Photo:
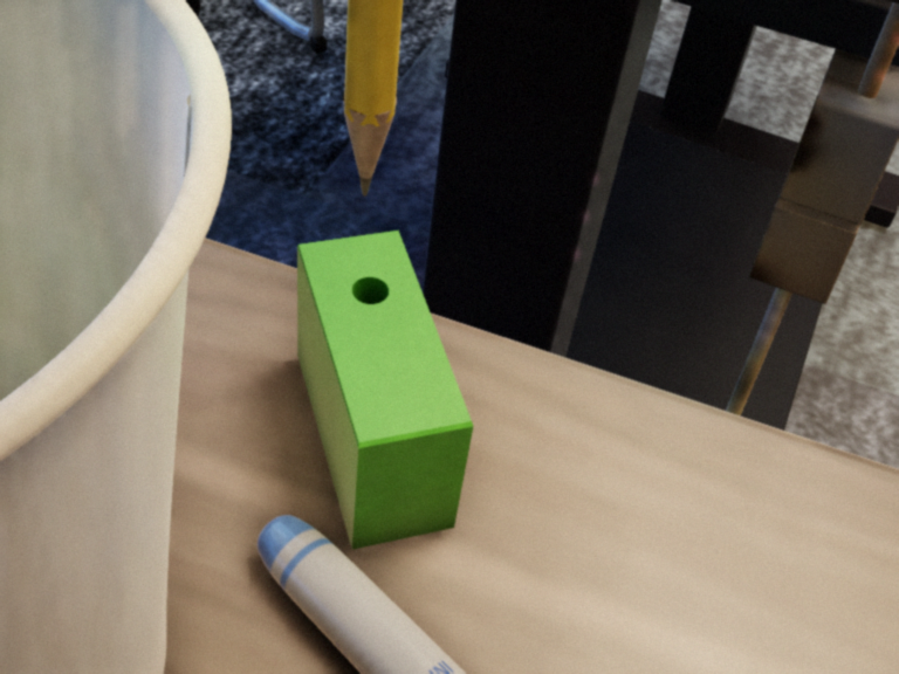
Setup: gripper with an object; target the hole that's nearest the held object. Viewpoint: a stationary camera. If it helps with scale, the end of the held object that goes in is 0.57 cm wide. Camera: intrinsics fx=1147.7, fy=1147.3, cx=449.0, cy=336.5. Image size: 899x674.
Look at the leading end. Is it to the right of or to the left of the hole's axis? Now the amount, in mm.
1.8 mm left
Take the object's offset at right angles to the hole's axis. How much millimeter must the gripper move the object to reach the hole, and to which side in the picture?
1.8 mm to the right
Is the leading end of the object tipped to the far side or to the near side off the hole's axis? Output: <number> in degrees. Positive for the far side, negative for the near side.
-1
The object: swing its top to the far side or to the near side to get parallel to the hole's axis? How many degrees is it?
1° to the near side
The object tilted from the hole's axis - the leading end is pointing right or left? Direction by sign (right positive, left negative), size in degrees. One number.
0
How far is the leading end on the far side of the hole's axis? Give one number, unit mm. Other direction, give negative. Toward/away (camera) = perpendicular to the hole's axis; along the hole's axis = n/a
-5.1
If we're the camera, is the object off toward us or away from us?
toward us
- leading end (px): (364, 194)
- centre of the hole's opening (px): (370, 290)
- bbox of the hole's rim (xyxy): [352, 277, 388, 304]
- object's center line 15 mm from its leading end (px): (369, 113)
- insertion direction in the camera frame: [-0.10, 0.65, 0.75]
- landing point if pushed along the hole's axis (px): (358, 312)
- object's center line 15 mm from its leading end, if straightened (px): (369, 114)
